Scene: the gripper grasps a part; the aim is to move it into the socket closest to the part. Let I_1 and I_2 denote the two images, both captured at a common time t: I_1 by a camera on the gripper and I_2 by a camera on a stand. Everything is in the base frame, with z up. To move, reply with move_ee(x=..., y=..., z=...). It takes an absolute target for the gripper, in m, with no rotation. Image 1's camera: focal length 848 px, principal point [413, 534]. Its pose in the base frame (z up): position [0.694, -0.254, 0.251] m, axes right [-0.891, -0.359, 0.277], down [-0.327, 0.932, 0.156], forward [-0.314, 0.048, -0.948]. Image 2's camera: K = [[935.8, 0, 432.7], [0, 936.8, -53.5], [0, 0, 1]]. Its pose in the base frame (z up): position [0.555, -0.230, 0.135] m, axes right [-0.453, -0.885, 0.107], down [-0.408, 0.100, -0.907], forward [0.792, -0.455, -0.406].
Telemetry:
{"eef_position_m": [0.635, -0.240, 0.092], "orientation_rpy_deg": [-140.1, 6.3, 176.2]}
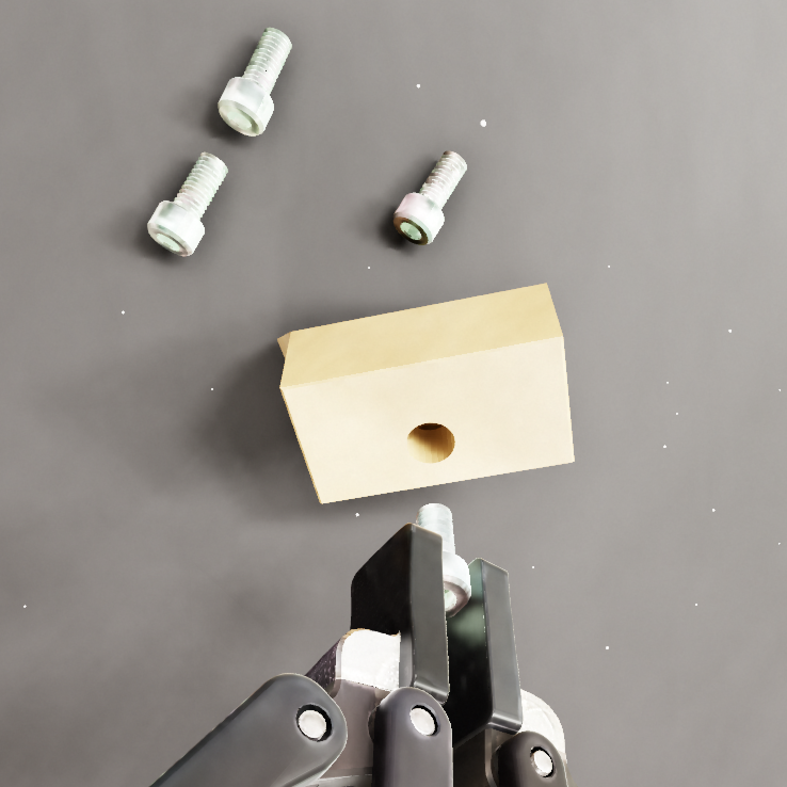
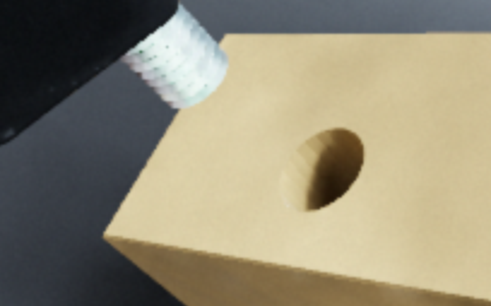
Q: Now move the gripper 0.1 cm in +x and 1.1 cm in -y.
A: move_ee(x=0.636, y=-0.251, z=0.092)

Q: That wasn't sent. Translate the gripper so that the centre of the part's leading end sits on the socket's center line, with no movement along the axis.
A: move_ee(x=0.637, y=-0.243, z=0.094)
